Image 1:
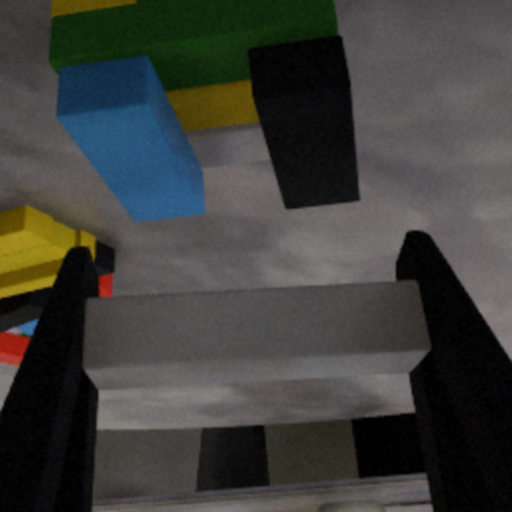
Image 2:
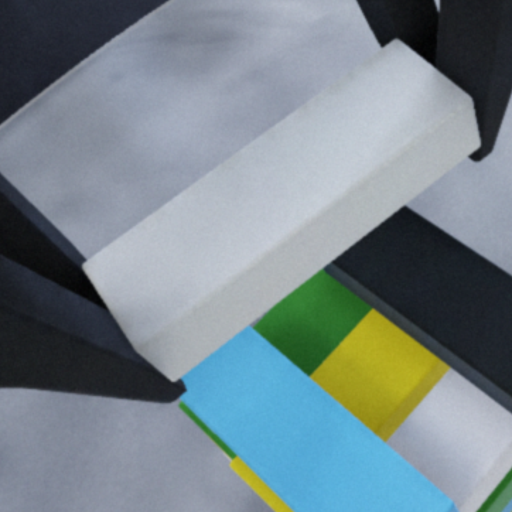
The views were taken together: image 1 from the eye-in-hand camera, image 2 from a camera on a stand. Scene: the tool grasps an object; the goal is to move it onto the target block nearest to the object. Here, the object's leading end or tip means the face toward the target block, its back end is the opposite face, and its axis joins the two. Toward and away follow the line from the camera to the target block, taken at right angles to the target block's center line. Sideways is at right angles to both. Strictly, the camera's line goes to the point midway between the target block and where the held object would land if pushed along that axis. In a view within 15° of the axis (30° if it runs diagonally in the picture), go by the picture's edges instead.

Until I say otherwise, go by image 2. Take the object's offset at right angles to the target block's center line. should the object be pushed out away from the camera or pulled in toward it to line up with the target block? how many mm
pulled in toward the camera, 5 mm

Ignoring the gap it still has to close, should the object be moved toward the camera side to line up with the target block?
Yes

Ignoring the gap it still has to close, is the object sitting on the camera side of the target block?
No

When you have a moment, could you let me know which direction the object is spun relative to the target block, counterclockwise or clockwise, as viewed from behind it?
Clockwise
